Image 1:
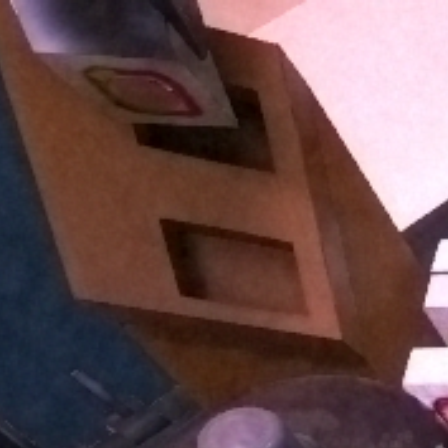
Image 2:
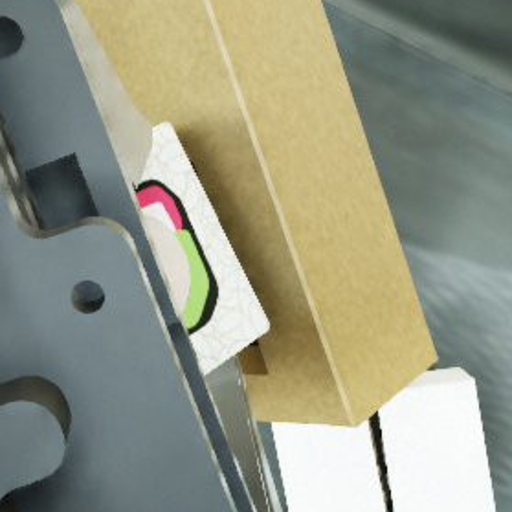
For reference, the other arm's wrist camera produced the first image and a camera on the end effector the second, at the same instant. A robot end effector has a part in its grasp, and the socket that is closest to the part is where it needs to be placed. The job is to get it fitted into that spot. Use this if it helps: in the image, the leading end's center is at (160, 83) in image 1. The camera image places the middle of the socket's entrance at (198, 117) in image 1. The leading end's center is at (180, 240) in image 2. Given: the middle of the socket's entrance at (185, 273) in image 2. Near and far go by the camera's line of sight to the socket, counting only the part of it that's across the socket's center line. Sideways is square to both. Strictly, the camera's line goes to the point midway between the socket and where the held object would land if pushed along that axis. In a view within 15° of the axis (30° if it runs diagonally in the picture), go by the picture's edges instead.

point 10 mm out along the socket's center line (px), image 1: (181, 100)
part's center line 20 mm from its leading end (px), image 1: (122, 44)
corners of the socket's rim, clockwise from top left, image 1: (112, 54), (257, 89), (276, 174), (138, 145)
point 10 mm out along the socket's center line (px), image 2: (145, 297)
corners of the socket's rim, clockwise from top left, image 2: (103, 176), (193, 160), (270, 375), (177, 373)
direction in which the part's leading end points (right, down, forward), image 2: [0.68, -0.39, 0.62]
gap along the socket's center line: 3.3 mm
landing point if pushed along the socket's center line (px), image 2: (193, 232)
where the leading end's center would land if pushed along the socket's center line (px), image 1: (165, 89)

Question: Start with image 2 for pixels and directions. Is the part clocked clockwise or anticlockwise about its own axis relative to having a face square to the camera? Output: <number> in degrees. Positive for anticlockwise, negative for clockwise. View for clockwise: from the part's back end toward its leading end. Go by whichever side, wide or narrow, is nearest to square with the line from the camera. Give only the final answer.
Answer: -6.1

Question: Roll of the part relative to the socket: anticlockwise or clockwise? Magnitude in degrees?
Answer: anticlockwise, 10.0 degrees

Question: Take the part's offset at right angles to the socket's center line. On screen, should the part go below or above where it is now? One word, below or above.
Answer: below

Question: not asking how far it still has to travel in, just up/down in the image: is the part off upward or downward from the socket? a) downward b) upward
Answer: b

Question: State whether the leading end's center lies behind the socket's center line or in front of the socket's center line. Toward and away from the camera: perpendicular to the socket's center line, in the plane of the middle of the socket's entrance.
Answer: in front

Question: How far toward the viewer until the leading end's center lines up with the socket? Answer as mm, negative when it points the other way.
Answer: -7.6

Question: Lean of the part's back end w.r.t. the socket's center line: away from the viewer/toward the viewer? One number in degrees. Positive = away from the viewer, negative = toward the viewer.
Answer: -1.1

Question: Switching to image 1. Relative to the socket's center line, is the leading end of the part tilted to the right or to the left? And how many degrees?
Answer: right, 0.1 degrees

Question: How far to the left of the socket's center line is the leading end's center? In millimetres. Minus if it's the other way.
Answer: 6.8

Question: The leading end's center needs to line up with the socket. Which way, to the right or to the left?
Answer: right

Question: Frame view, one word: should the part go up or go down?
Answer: down

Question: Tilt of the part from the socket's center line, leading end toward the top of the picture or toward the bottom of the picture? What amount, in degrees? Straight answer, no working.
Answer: down, 1.1 degrees
